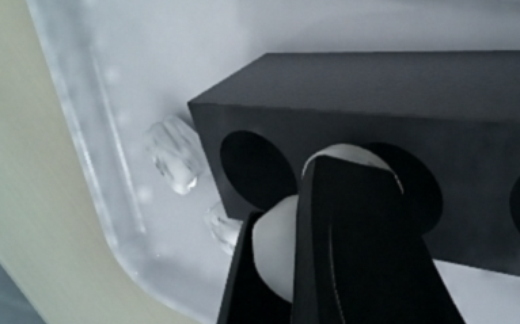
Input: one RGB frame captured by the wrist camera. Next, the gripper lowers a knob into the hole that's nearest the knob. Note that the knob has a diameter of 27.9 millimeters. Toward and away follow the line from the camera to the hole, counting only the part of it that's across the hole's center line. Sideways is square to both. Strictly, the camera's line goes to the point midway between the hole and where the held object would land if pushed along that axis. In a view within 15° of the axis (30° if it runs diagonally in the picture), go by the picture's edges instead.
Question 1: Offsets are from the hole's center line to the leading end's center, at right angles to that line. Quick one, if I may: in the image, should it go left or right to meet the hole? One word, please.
right
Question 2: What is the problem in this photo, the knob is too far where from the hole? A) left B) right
A
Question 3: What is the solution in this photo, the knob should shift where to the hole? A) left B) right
B
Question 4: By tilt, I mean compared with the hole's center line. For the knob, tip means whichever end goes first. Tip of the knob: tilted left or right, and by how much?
Left by 3°
